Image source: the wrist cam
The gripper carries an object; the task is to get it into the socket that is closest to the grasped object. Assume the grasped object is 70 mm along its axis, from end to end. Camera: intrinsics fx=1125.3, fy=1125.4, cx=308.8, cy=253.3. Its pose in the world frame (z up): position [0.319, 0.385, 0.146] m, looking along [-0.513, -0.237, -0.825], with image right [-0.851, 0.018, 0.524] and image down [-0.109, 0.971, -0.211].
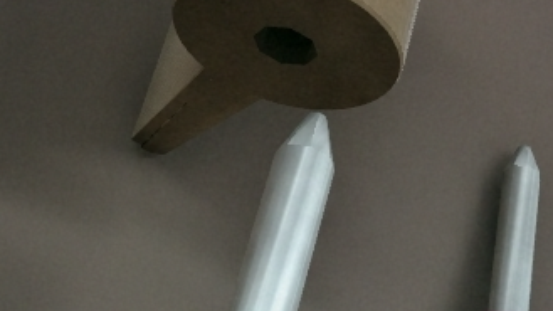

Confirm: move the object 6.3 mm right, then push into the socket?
Not yet. That move goes the wrong way. Tilt the object's rear end 5 degrees to the far side, pivoting on its leading end. Move the object 6.3 mm left. Then push it straight in.
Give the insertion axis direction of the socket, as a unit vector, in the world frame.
[-0.30, -0.95, 0.00]
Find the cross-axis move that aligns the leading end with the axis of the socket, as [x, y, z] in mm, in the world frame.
[5.6, -1.7, -2.4]
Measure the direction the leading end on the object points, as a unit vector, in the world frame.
[-0.34, -0.94, -0.08]
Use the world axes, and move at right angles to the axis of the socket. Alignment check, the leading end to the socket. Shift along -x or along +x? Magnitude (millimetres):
5.6 mm +x
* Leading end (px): (317,116)
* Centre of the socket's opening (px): (285,46)
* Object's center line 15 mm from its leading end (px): (289,217)
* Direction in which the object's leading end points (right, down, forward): [0.23, -0.86, 0.46]
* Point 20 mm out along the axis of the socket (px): (245,182)
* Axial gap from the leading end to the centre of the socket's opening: 8.4 mm
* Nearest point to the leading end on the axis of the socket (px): (269,101)
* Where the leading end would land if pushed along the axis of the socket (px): (332,60)
